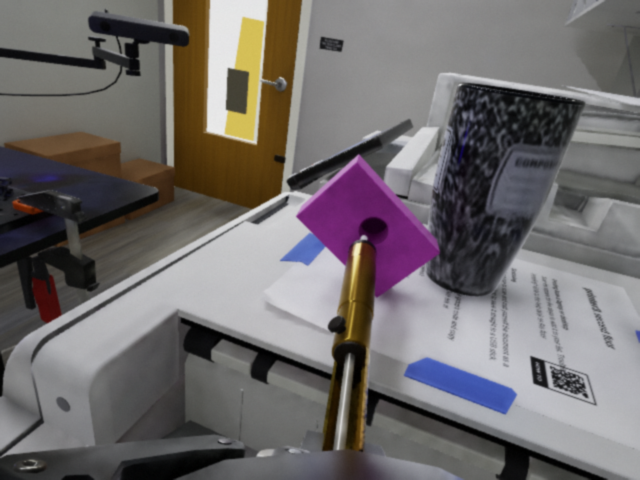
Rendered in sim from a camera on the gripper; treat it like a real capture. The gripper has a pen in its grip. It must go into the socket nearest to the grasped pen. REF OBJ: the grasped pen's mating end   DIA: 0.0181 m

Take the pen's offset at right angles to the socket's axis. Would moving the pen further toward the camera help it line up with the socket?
Yes

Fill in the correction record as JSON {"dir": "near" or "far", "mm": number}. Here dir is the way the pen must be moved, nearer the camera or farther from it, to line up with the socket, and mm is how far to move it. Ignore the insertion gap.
{"dir": "near", "mm": 6}

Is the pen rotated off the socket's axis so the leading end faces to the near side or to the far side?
Near side

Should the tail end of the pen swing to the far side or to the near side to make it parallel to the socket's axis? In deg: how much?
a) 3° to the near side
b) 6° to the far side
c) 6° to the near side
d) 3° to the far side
a

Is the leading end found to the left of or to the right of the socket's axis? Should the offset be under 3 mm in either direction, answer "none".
Left

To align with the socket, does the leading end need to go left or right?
Right
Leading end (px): (364, 238)
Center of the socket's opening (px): (373, 231)
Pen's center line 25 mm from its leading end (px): (362, 254)
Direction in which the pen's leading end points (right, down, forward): [0.15, -0.45, 0.88]
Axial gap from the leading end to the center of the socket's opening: 0 mm
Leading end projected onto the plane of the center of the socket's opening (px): (364, 238)
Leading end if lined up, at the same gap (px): (373, 231)
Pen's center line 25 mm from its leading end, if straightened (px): (362, 253)
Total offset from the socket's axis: 9 mm
